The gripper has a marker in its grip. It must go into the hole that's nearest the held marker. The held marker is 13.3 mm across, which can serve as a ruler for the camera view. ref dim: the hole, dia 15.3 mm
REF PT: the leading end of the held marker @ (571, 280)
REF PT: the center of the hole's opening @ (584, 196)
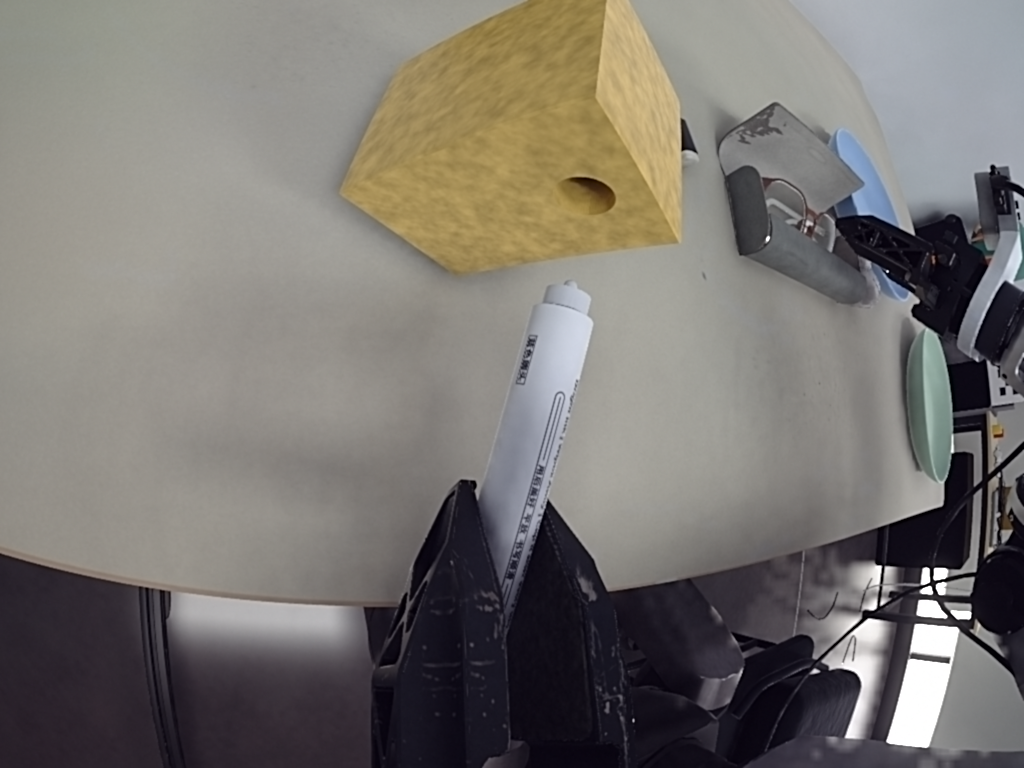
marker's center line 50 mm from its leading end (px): (508, 512)
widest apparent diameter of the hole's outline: 63 px
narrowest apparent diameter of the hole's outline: 38 px
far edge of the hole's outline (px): (582, 214)
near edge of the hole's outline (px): (587, 177)
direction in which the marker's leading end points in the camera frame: [0.27, -0.96, 0.11]
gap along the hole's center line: 25.1 mm
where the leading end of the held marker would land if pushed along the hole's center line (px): (584, 188)

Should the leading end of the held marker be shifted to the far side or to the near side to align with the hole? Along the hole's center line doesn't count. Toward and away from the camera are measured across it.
far side

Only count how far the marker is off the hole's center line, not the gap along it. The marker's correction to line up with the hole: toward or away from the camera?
Away

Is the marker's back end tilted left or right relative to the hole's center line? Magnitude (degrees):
left, 5.7°

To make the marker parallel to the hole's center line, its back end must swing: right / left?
right

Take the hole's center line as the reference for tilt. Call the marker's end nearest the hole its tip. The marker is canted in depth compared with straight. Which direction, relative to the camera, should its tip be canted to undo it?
Away from the camera
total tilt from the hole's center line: 9.0°
